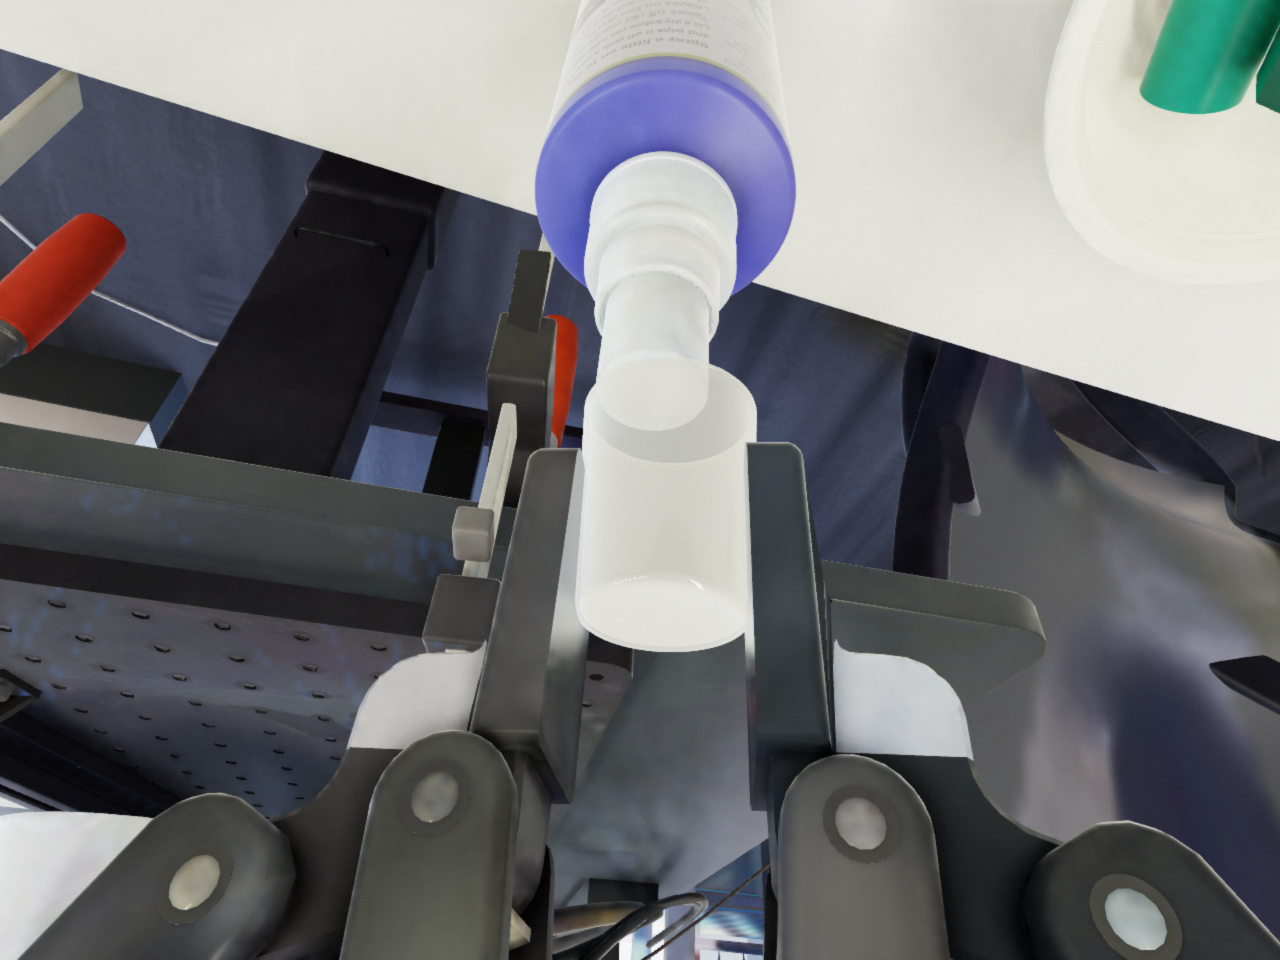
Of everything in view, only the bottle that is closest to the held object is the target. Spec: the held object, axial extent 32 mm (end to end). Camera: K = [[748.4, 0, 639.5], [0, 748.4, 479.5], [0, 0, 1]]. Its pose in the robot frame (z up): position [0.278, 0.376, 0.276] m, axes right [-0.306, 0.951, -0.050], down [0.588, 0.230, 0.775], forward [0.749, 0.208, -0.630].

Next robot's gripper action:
Swing the held object's tail end 5° toward the viewer, pivoting on its leading end. Shift the held object 2.9 mm to the left and 2.9 mm away from the viewer. Then guide it straight on.
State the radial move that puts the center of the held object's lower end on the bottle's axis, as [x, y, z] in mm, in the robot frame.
[3.6, -1.9, 0.0]
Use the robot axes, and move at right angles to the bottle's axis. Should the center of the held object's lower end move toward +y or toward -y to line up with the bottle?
-y
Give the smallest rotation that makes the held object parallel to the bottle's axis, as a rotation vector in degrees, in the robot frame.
[2, -5, 0]
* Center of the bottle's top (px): (651,394)
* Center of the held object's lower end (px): (670,416)
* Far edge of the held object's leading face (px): (666,465)
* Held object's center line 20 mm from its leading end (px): (665,537)
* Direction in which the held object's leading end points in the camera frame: [0.05, -0.83, 0.56]
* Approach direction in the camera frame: [0.05, -0.78, 0.63]
